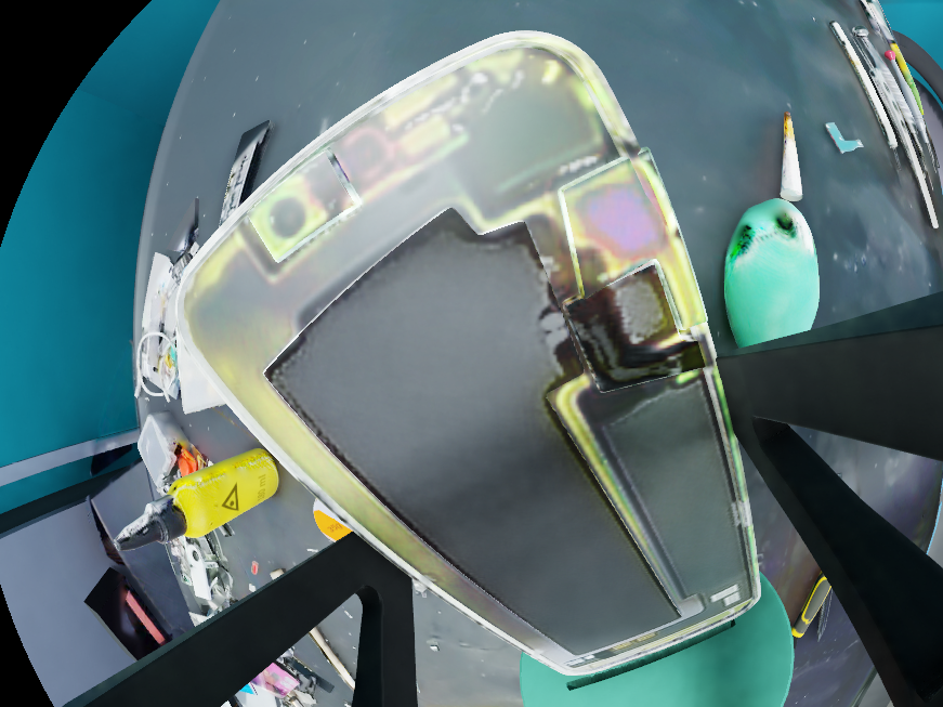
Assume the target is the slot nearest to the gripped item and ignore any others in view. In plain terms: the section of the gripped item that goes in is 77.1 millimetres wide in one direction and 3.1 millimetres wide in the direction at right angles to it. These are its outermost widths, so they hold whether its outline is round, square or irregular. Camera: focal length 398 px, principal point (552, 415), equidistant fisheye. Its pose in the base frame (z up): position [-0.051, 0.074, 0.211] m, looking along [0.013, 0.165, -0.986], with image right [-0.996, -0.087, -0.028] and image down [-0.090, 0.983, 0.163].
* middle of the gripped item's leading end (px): (664, 646)
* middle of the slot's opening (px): (650, 658)
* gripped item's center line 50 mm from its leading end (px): (624, 594)
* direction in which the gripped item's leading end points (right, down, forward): [0.43, 0.73, 0.54]
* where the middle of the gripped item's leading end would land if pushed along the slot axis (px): (671, 655)

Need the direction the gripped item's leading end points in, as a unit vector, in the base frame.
[-0.49, 0.76, -0.42]

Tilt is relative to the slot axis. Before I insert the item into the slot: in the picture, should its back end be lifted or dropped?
Dropped

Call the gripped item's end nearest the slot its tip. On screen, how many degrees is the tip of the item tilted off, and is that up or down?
7°, down

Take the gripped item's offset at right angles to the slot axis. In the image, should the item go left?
Yes

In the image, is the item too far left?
No

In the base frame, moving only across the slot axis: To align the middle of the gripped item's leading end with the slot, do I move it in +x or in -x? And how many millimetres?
+x, 8.1 mm

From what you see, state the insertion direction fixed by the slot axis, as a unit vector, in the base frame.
[-0.41, 0.73, -0.55]

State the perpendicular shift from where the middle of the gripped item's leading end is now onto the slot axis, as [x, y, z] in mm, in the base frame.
[8.1, 3.3, -1.8]

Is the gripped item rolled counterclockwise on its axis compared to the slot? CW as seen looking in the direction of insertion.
no

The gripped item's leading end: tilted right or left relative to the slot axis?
right
